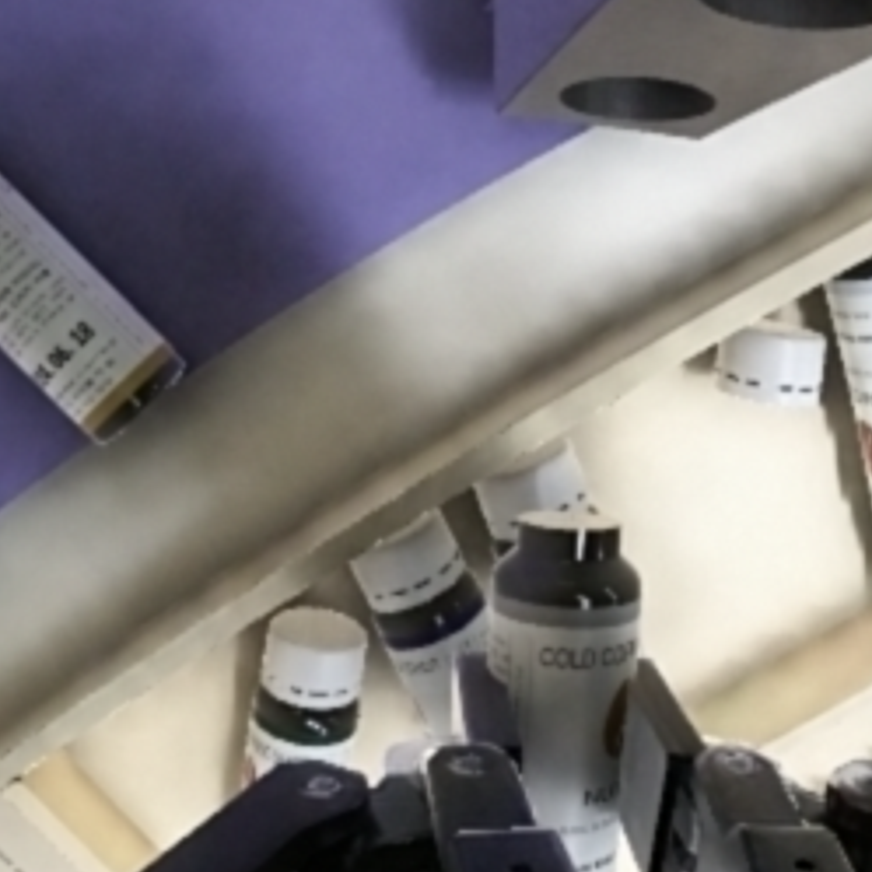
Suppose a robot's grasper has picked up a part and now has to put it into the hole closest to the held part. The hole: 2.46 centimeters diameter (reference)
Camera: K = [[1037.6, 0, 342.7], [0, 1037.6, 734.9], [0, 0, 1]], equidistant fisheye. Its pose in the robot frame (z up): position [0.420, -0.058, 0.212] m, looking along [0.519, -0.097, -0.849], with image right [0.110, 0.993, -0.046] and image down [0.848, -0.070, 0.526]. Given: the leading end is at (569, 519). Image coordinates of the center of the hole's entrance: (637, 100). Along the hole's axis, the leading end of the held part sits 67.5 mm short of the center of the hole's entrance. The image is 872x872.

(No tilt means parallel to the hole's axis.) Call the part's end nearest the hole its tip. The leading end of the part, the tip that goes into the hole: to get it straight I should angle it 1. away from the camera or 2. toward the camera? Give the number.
1

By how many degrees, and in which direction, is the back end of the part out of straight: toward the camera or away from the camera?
4°, away from the camera

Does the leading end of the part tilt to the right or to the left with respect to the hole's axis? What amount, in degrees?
0°

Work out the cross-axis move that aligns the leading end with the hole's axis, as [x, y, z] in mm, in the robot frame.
[1.8, 10.0, -3.1]

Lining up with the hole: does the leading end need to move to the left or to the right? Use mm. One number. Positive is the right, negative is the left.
9.3

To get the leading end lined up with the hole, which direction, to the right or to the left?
right

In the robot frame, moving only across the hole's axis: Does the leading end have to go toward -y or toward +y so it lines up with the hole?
+y

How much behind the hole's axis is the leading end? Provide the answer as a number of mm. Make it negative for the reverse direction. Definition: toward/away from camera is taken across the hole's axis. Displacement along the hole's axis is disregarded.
-5.2

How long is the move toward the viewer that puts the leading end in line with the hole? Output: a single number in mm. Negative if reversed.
-5.2

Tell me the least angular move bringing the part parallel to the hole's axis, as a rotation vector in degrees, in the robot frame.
[0, -4, -1]

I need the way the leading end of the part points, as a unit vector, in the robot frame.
[-0.98, 0.09, -0.16]
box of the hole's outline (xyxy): [558, 76, 716, 121]
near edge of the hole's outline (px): (639, 76)
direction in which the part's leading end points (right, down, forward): [-0.01, -0.92, -0.38]
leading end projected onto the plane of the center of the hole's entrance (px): (577, 88)
